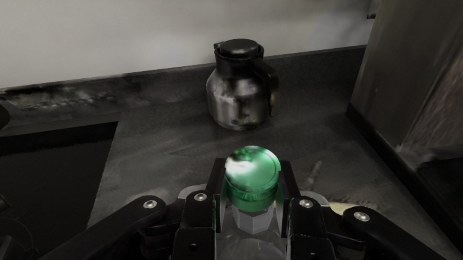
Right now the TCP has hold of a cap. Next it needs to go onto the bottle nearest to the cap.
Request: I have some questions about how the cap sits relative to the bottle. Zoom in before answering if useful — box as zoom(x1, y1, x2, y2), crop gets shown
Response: zoom(200, 160, 300, 260)
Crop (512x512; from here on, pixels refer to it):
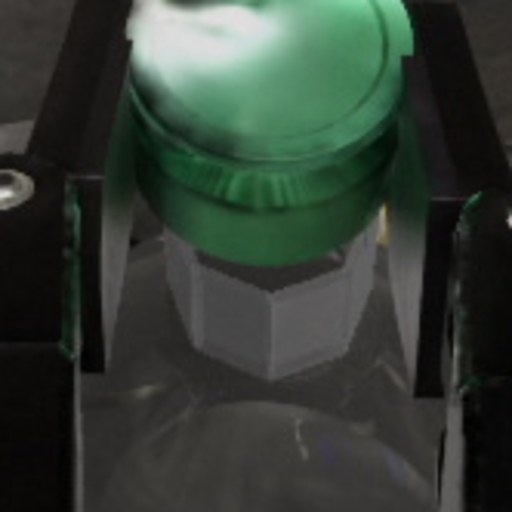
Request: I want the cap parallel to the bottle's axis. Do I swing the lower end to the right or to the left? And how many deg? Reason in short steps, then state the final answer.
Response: Lower end at (262, 139)
10 mm back along its center line: (264, 89)
If it were straight, that would be at (263, 81)
The difference has a component of 1.0 px to the right
At about 9.33 px/mm, that's 1.0 / 9.33 = 0.1 mm
Its tail end leans asin(0.1 / 10) = 1° that way, so its lower end points to the left
So: 1° right
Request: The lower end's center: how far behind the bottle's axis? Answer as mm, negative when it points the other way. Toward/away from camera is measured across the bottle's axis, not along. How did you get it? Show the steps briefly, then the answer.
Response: Lower end at (262, 139), bottle at (270, 206)
Gap along the axis ≈ 9.6 mm
Pushed straight on, it lands at (261, 191)
Its miss has a component of 14.3 px away from the viewer
Scale that way ≈ 7.22 px/mm
Offset = 14.3 / 7.22 = 2.0 mm
So: 2.0
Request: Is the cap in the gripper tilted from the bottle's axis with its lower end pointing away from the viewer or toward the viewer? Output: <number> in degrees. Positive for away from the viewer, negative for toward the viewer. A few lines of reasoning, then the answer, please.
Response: Lower end at (262, 139)
10 mm back along its center line: (264, 89)
If it were straight, that would be at (263, 81)
The difference has a component of 7.8 px toward the viewer
At about 7.2 px/mm, that's 7.8 / 7.2 = 1.1 mm
Its tail end leans asin(1.1 / 10) = 6° that way, so its lower end points away from the viewer
So: 6
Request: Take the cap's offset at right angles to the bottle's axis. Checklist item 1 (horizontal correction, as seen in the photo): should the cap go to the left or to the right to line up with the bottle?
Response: Right
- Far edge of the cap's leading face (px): (264, 29)
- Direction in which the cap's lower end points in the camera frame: [0.04, 0.71, 0.71]
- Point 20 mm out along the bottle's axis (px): (272, 93)
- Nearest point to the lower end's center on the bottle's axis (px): (271, 154)
